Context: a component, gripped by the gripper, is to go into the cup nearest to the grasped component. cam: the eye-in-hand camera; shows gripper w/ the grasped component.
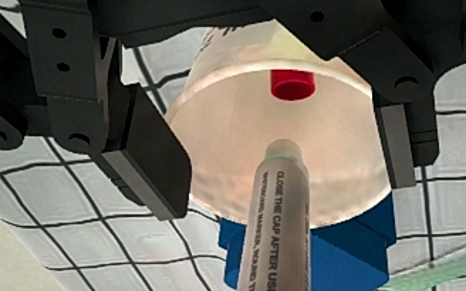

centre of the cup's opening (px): [283, 158]
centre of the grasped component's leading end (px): [283, 155]
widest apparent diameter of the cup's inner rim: 232 px
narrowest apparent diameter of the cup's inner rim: 156 px
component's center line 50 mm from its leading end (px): [276, 257]
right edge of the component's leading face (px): [302, 156]
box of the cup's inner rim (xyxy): [167, 70, 398, 226]
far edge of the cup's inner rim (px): [279, 226]
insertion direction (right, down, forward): [0.03, -0.72, 0.70]
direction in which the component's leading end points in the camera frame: [0.03, -0.43, 0.90]
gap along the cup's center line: 3.1 mm
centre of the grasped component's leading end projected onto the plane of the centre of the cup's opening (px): [284, 147]

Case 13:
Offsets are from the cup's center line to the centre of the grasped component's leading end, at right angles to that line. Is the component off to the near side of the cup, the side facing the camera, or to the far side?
near

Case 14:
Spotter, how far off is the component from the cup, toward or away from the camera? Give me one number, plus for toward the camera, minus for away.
+4.7 mm

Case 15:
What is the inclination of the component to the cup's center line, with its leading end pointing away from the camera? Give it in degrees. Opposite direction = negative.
20
